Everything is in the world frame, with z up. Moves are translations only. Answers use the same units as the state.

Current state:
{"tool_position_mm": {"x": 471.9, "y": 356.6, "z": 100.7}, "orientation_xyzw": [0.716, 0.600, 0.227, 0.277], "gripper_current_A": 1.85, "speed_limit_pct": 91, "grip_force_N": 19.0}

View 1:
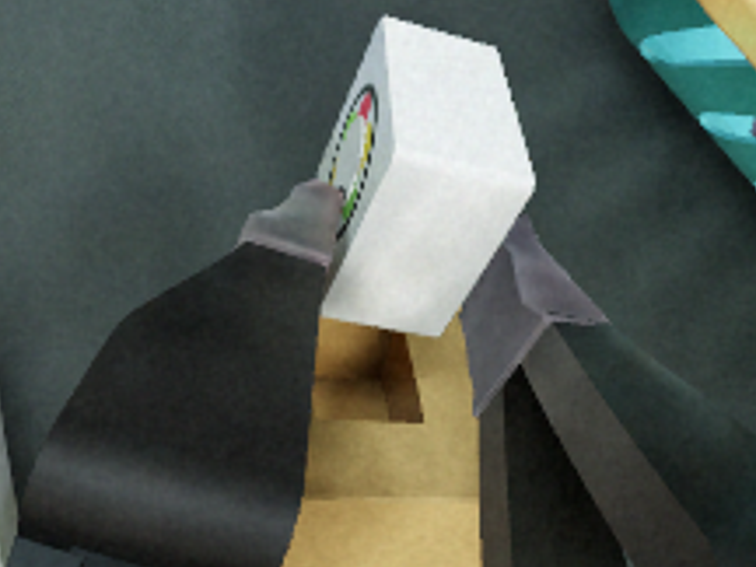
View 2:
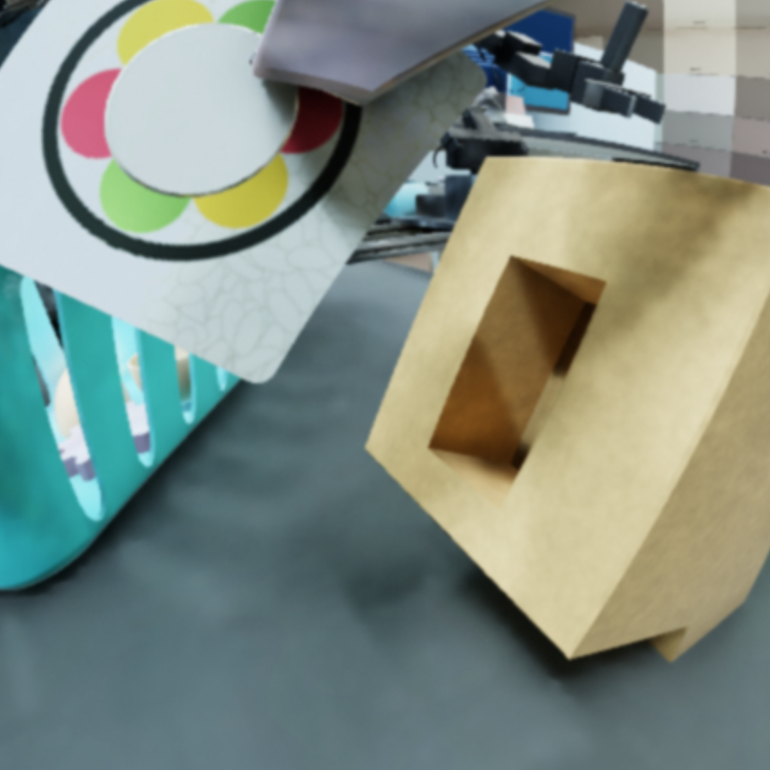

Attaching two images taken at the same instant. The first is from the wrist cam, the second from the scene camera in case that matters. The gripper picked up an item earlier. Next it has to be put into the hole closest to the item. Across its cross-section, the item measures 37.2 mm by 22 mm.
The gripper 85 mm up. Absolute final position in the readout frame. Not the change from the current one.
{"x": 471.9, "y": 356.6, "z": 185.7}
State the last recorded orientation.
[0.716, 0.600, 0.227, 0.277]
